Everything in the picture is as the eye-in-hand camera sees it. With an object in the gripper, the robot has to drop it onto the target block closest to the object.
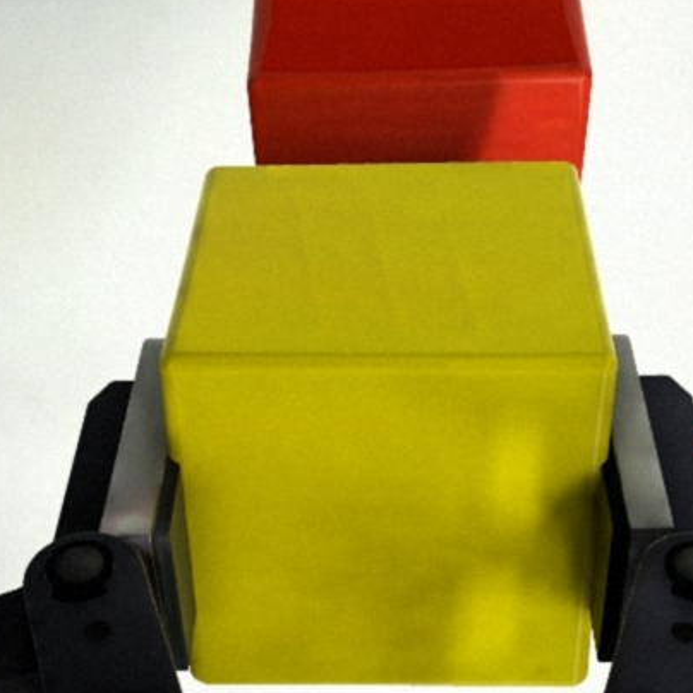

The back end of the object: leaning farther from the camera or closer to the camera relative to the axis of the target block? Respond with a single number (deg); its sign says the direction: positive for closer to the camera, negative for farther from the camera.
19
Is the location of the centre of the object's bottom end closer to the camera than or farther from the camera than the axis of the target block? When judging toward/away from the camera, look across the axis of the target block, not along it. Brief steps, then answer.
Leading end at (391, 317), target block at (418, 198)
Gap along the axis ≈ 25.7 mm
Pushed straight on, it lands at (387, 188)
Its miss has a component of 11.2 px closer to the camera
Scale that way ≈ 4.53 px/mm
Offset = 11.2 / 4.53 = 2.5 mm
=> closer
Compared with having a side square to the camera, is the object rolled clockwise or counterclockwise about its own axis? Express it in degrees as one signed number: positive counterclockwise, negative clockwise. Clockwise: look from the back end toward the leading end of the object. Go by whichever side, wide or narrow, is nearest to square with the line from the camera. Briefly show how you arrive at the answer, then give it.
Across its leading end, its midline runs from (215, 319) to (566, 315)
Square to the camera, that would run from (215, 319) to (566, 315)
So it's rolled about 0°
=> 0
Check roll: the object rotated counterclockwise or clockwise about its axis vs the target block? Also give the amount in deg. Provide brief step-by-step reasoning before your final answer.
Across its leading end, its midline runs from (215, 319) to (566, 315)
Matched to the target block, that would run from (215, 320) to (566, 314)
So it's rolled about 0°
=> 0°
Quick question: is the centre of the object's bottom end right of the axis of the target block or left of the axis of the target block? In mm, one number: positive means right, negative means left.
-4.7
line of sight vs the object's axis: 32°
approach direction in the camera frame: [-0.01, -0.79, 0.61]
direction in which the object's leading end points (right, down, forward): [0.01, -0.55, 0.83]
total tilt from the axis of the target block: 19°
